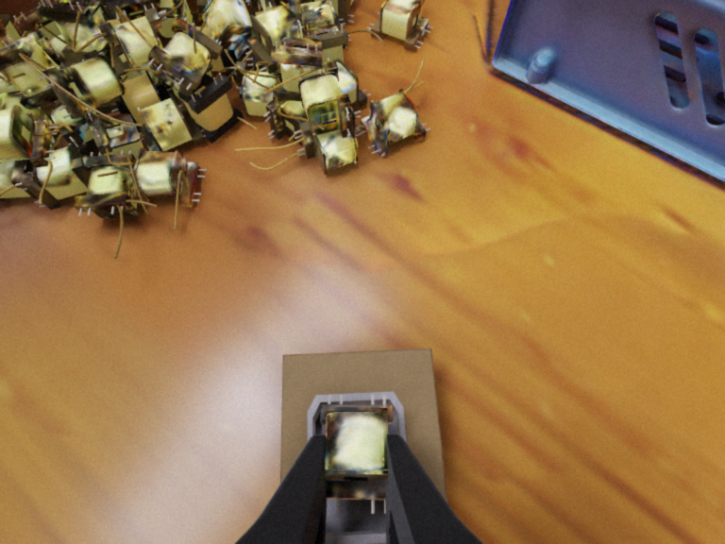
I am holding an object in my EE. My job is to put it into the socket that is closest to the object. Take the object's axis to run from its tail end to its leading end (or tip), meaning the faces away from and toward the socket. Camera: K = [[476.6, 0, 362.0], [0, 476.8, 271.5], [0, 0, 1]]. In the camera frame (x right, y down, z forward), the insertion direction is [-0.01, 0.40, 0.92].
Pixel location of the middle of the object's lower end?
[356, 452]
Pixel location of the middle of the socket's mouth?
[357, 464]
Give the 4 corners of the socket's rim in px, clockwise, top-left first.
[312, 402], [397, 398], [407, 532], [313, 537]
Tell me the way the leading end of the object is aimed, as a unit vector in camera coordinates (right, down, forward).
[-0.01, 0.51, 0.86]
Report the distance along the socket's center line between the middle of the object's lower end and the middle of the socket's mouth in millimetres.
Unclear when looking along the axis: roughly 5 to 19 mm. A side view would settle it.
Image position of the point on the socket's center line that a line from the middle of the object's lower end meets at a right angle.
[357, 462]
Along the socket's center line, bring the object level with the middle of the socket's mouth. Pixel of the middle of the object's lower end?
[356, 454]
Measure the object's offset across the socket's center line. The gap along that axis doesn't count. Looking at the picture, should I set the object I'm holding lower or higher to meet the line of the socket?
lower
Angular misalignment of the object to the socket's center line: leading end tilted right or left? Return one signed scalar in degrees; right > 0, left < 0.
-0.3
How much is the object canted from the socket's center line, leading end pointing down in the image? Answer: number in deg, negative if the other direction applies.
+6.7
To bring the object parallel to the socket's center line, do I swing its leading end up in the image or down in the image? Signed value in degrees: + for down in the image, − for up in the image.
-6.7
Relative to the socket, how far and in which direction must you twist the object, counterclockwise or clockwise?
Twist it 3.2° counterclockwise.
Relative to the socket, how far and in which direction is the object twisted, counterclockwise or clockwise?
It's twisted 3.2° clockwise.
